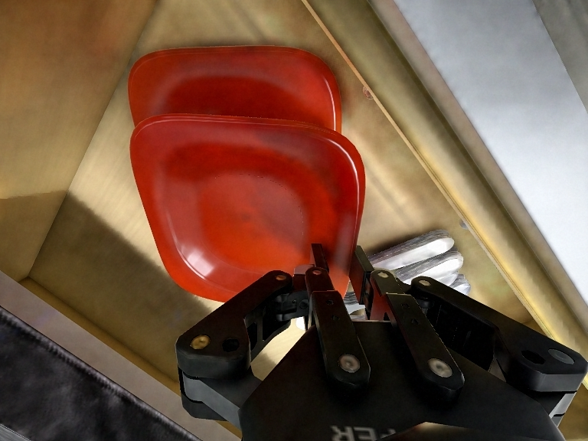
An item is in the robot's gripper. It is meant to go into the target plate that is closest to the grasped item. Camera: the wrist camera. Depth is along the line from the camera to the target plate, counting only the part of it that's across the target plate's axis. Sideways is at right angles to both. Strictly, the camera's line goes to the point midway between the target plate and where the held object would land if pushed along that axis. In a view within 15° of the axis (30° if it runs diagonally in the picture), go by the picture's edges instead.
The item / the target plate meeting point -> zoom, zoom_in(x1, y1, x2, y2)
zoom_in(40, 0, 400, 360)
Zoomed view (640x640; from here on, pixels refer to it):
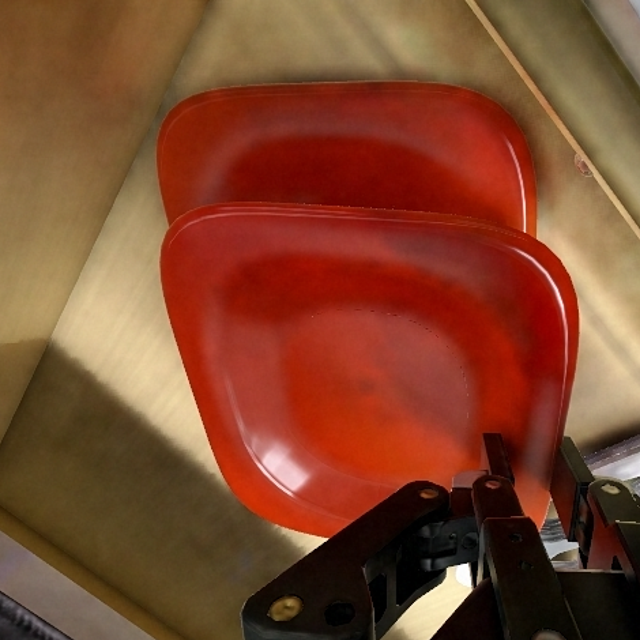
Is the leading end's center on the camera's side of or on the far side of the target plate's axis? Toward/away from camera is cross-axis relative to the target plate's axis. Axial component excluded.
far side
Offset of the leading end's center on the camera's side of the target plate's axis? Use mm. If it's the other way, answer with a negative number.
-7.5
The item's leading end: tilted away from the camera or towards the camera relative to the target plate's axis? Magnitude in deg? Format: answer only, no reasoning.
0°
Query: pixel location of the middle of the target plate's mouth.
(342, 306)
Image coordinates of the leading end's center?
(375, 399)
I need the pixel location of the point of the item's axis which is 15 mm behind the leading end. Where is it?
(361, 419)
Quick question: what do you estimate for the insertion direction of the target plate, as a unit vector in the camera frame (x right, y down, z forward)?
[0.22, -0.48, 0.85]
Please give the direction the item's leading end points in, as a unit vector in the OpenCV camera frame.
[0.20, -0.50, 0.84]
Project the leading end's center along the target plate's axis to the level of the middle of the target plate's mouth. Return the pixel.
(392, 376)
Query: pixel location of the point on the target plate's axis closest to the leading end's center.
(317, 324)
